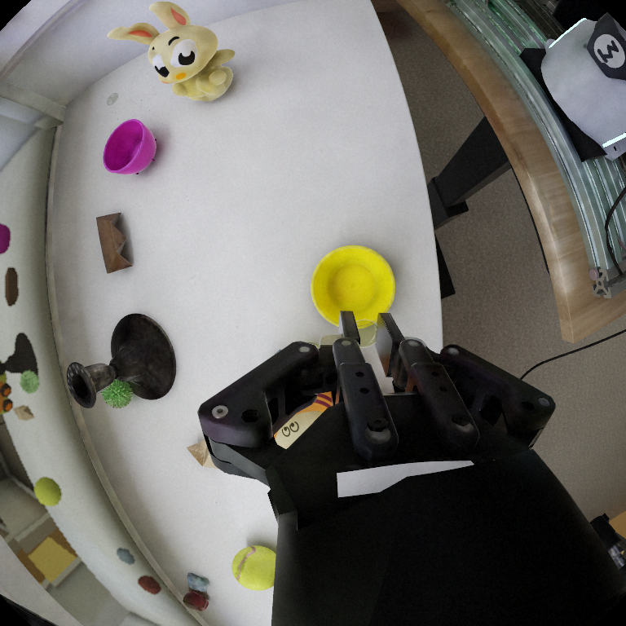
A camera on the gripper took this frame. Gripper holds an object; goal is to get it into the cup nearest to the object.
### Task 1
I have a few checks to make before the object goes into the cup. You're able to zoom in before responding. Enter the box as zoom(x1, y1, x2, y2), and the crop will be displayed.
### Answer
zoom(250, 190, 480, 420)
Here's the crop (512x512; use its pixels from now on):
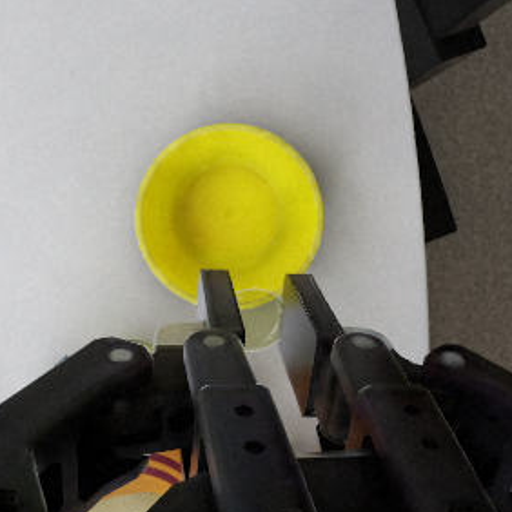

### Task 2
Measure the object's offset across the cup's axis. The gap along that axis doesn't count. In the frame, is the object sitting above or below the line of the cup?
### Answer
Below

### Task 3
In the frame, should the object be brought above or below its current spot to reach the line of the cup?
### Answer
Above

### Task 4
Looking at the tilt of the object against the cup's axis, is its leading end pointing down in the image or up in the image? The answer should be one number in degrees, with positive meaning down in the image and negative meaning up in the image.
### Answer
-24

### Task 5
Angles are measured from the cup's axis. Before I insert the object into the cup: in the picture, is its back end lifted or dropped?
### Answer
Dropped

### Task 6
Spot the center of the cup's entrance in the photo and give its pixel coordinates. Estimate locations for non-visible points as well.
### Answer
[229, 217]

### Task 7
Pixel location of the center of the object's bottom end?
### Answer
[250, 315]

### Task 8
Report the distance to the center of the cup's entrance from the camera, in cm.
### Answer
19.9 cm

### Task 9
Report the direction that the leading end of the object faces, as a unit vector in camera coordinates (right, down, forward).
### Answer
[0.01, -0.53, 0.85]

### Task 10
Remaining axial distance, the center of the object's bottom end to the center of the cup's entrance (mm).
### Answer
Hard to tell when looking along the axis: roughly 23 to 44 mm. A look from the side would help.

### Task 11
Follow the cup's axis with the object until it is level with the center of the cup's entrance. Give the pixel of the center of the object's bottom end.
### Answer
[247, 299]

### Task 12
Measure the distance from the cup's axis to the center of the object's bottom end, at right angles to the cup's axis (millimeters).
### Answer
26 mm
